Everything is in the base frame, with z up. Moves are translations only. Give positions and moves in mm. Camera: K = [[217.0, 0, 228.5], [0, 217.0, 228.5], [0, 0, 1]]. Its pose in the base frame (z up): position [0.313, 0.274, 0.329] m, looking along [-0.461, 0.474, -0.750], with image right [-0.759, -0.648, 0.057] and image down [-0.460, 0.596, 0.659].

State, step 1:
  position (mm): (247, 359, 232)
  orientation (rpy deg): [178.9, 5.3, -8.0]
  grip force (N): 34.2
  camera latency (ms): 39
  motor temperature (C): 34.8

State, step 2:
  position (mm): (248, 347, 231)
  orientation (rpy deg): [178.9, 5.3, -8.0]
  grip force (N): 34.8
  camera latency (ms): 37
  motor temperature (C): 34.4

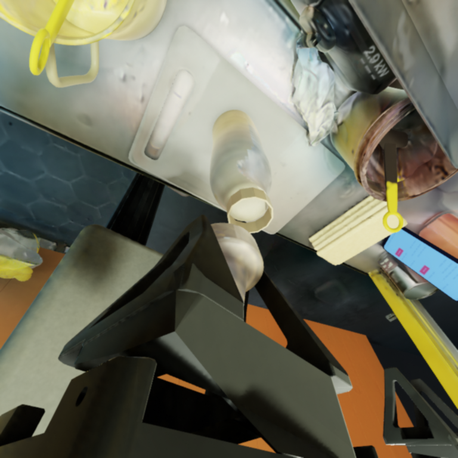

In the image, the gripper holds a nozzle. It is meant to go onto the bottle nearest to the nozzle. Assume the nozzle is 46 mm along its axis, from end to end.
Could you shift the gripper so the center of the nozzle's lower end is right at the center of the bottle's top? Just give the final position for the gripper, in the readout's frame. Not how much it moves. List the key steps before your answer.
Now at (248, 347, 231)
Move by (-28, -6, -52)
x: 248 - 28 = 220
y: 347 - 6 = 341
z: 231 - 52 = 179
Answer: (220, 341, 179)
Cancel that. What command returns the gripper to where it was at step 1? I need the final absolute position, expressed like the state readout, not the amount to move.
(247, 359, 232)
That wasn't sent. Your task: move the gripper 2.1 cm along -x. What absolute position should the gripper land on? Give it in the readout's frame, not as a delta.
(227, 347, 231)
